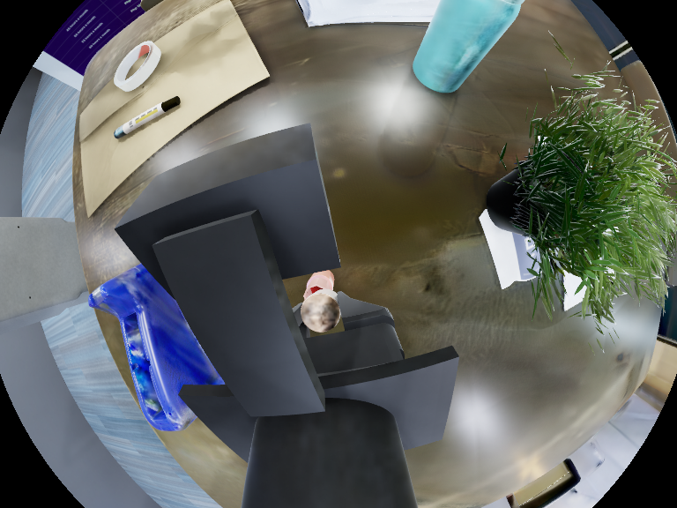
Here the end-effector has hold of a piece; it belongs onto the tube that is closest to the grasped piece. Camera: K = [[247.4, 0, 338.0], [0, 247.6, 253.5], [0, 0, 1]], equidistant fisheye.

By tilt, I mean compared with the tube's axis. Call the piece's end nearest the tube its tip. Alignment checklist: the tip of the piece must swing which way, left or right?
left

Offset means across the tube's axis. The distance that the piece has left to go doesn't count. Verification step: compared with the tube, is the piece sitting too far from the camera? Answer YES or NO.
YES

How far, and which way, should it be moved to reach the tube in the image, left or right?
9.1 mm left

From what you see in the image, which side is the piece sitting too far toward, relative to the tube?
The right

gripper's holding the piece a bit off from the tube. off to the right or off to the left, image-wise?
to the right

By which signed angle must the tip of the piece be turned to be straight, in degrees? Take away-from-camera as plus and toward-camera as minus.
-8°
